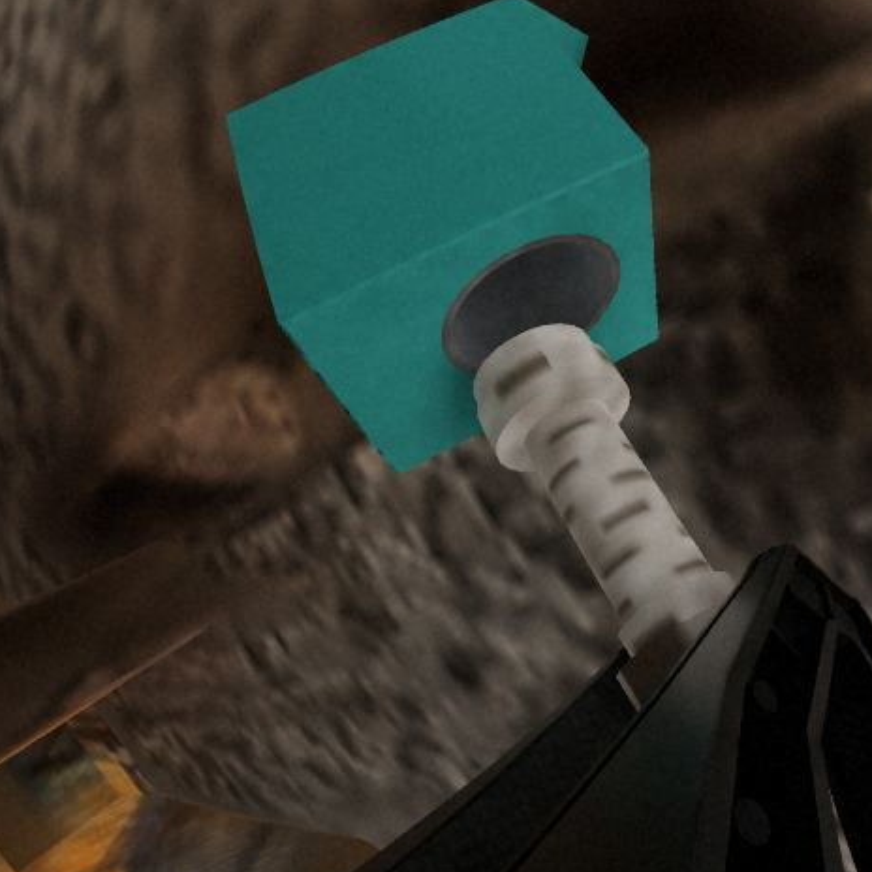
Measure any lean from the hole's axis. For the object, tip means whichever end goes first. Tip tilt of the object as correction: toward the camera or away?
As correction, the tip should be tilted 3° toward the camera.
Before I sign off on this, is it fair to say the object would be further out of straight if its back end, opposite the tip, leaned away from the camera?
No
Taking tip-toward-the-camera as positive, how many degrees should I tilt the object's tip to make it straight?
3 degrees
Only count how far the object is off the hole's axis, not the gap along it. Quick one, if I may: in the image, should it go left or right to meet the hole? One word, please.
right
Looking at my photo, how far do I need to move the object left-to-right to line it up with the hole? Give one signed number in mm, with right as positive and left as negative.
+4.1 mm
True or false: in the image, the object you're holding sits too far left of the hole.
True
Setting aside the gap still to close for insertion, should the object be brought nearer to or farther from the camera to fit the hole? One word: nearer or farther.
nearer
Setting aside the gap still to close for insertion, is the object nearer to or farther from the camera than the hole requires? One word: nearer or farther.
farther
